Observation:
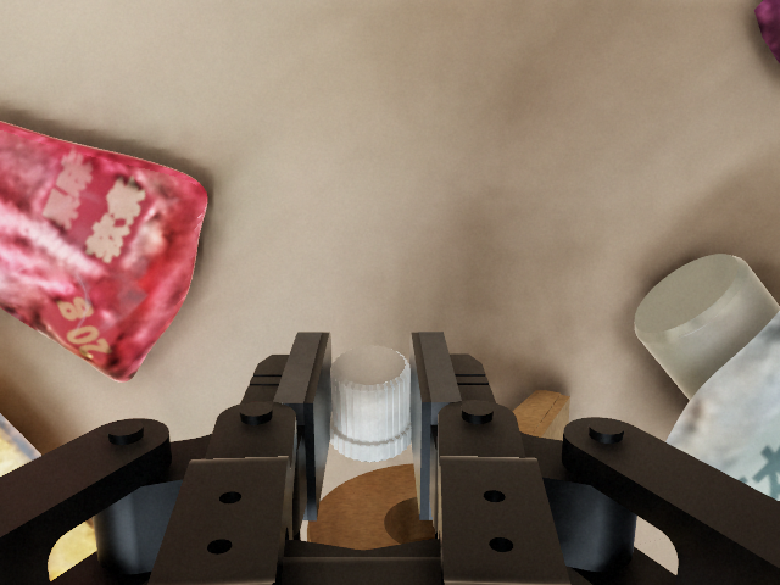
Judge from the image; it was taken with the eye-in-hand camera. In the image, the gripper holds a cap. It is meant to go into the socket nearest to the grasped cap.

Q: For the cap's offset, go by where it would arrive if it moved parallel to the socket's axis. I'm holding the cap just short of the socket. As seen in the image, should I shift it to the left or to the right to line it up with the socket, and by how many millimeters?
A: To the right, 13 mm

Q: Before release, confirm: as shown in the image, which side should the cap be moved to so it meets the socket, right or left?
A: Right

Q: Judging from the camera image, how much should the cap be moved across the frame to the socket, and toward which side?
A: 13 mm toward the right

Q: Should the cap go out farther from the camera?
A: No

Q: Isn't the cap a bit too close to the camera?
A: No

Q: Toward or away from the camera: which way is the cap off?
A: Away from the camera

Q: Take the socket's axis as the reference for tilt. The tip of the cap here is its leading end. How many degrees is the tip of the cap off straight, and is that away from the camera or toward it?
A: 14°, away from the camera
